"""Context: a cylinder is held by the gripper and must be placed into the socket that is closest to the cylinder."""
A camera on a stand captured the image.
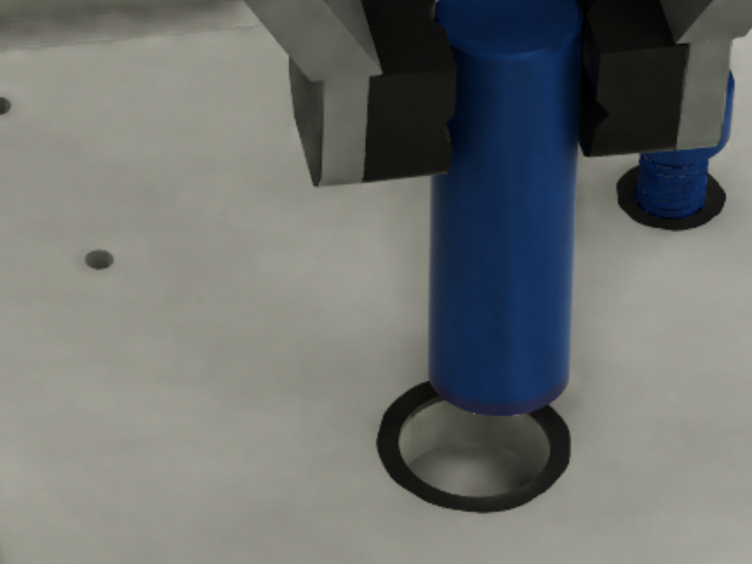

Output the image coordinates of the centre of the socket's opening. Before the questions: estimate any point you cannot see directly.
(474, 443)

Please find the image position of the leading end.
(498, 374)

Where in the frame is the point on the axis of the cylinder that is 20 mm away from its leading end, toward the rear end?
(501, 233)

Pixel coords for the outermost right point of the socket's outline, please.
(551, 447)

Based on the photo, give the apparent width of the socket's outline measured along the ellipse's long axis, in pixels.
151

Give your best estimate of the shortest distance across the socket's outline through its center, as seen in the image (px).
105

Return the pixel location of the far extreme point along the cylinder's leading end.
(501, 331)

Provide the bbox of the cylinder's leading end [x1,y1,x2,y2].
[428, 331, 569, 419]

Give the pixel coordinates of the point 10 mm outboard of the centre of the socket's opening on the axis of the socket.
(478, 379)

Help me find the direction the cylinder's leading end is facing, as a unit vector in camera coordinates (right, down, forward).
[-0.03, 0.79, 0.62]

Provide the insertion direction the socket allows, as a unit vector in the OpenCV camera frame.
[-0.06, 0.73, 0.68]

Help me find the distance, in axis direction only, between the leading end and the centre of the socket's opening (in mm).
6

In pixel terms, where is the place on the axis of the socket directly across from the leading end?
(476, 406)

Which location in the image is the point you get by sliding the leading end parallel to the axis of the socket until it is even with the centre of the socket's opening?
(496, 412)

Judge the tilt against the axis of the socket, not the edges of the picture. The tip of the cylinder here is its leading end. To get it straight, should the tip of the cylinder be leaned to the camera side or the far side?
Lean it 5° to the far side.

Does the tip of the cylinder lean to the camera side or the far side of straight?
It leans to the camera side, by 5°.

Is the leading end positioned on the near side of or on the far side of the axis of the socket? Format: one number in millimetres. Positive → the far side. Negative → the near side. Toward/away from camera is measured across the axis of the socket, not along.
+5

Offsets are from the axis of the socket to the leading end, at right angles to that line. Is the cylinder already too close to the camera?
No

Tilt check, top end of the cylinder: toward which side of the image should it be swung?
Right

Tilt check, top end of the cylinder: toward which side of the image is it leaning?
Left

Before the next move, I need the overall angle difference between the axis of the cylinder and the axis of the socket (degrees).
5
